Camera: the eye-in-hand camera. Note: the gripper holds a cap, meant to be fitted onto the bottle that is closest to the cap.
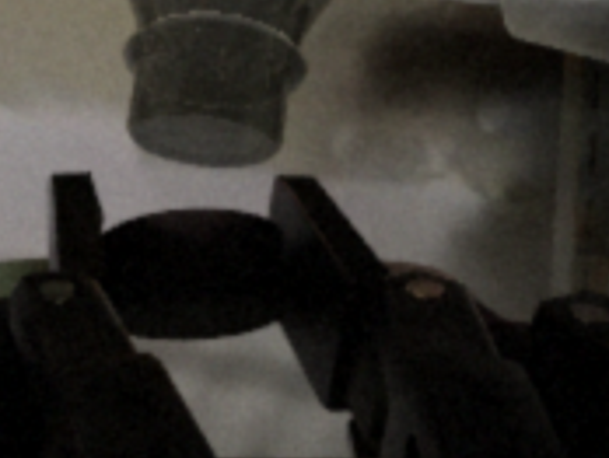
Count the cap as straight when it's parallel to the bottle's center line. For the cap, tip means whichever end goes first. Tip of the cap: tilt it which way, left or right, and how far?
11.9° to the right

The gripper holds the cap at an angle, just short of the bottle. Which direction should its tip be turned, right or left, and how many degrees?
Right, 11.9 degrees

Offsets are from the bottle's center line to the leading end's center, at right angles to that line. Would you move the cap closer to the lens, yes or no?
Yes

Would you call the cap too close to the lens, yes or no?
No

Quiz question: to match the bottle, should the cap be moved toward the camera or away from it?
Toward it

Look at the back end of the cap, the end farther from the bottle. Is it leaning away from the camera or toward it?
Toward it

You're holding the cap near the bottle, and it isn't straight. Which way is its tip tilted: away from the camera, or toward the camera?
away
